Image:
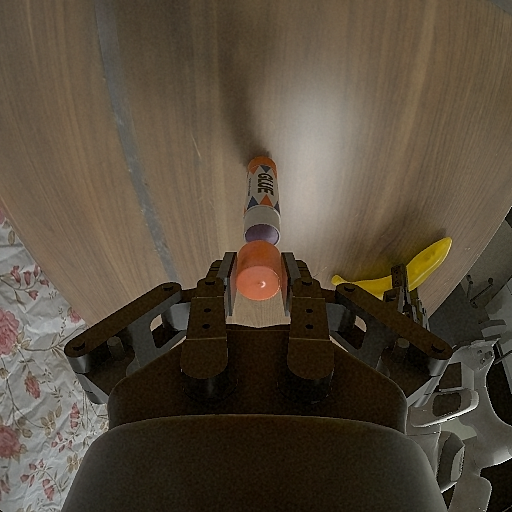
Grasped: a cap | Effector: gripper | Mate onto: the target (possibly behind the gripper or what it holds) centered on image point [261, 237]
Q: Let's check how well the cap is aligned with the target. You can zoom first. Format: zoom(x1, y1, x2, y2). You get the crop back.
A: zoom(210, 180, 320, 290)
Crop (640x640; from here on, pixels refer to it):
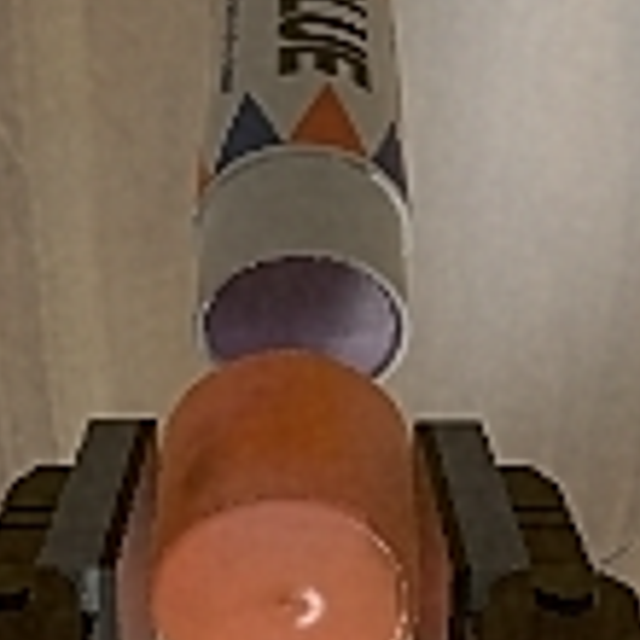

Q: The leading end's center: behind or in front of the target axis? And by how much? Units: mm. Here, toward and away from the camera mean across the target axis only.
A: 3 mm behind

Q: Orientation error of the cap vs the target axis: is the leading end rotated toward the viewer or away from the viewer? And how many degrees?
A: 13.5° away

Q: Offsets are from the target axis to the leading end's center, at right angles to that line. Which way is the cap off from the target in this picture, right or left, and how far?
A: Left, 2 mm
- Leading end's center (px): (286, 458)
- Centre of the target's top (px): (301, 333)
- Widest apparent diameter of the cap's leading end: 250 px
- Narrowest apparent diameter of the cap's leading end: 206 px
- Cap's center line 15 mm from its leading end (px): (285, 542)
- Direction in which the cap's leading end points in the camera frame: [0.02, -0.55, 0.83]
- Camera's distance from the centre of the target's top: 17.7 cm
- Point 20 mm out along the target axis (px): (300, 463)
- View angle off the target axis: 43.1°
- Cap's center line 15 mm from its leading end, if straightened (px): (284, 567)
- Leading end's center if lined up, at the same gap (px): (301, 438)
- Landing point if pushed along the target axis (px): (288, 352)
